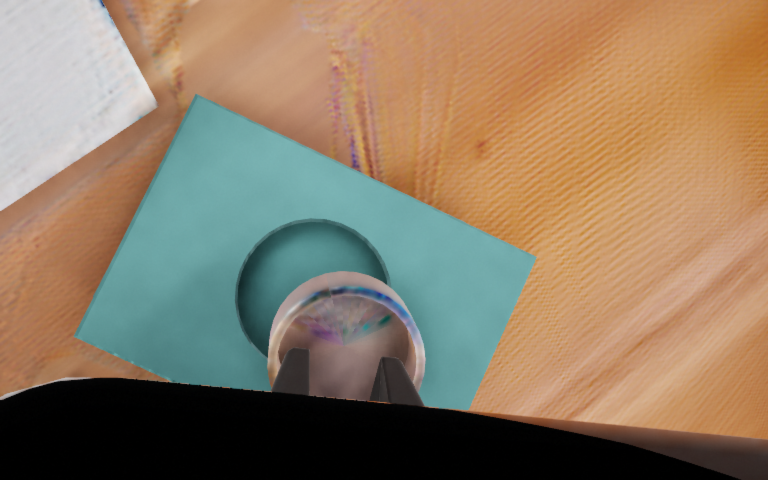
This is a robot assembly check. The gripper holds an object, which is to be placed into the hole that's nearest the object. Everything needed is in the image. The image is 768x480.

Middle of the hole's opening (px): (314, 296)
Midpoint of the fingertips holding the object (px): (339, 375)
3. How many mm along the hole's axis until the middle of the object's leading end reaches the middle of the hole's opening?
Can't tell exactly when looking along the axis: roughly 6 to 25 mm. A look from the side would help.
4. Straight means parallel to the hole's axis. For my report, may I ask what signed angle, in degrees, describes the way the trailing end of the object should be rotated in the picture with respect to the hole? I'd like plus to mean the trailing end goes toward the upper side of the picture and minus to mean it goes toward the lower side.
+14°
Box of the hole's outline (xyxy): [235, 218, 391, 375]
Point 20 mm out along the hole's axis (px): (316, 295)
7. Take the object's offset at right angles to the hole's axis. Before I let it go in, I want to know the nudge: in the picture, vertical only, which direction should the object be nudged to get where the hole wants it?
Up
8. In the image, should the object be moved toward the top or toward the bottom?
Top
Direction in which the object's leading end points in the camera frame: [-0.10, -0.17, 0.98]
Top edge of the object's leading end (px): (344, 271)
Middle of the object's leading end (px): (343, 342)
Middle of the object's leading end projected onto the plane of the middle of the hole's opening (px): (338, 339)
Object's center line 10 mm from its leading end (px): (346, 359)
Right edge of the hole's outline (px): (392, 296)
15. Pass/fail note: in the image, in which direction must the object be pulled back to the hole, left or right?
Left
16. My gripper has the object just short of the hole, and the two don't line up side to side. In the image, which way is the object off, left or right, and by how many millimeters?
Right, 5.0 mm
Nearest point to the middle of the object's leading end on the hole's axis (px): (315, 295)
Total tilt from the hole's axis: 14 deg
